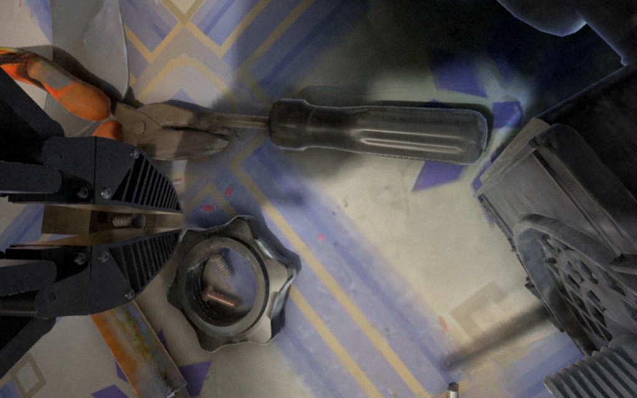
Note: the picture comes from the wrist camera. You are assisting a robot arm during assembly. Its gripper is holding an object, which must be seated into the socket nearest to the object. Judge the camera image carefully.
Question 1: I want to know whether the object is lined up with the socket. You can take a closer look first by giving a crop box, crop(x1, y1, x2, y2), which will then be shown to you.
crop(50, 180, 150, 280)
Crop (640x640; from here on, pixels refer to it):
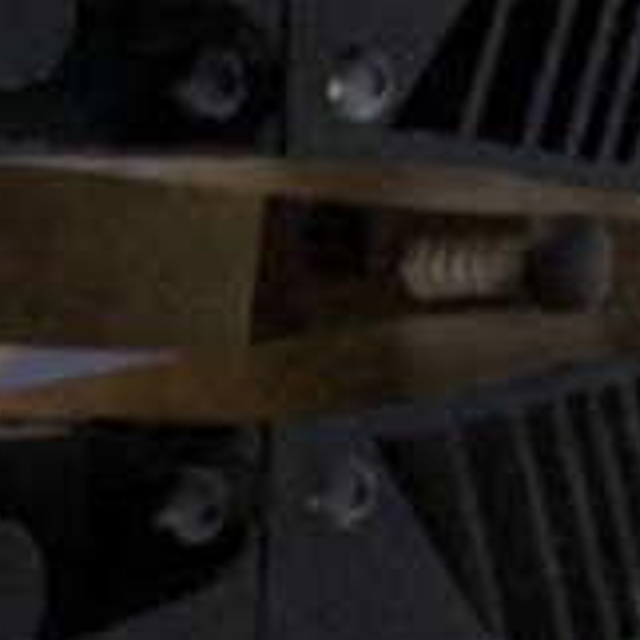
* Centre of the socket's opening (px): (338, 240)
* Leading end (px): (402, 268)
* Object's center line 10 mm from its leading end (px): (518, 263)
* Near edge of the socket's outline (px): (302, 239)
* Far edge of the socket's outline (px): (374, 241)
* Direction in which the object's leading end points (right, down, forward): [-0.98, 0.05, 0.19]
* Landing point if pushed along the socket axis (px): (391, 268)

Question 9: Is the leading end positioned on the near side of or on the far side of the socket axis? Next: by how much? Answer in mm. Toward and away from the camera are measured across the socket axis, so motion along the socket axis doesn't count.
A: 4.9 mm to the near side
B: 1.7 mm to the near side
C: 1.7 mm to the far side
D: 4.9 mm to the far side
D

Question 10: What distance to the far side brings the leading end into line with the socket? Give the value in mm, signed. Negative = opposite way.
-4.9

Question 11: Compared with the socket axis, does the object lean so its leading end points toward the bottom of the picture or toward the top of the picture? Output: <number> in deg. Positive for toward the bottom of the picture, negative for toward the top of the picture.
3

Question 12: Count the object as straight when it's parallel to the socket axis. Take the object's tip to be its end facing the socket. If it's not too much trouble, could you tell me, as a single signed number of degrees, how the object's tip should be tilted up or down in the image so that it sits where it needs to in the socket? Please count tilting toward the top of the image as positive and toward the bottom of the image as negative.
+3°

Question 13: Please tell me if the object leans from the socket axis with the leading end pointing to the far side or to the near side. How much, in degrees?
Near side, 5 deg

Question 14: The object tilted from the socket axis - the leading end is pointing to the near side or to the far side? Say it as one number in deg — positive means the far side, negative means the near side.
-5
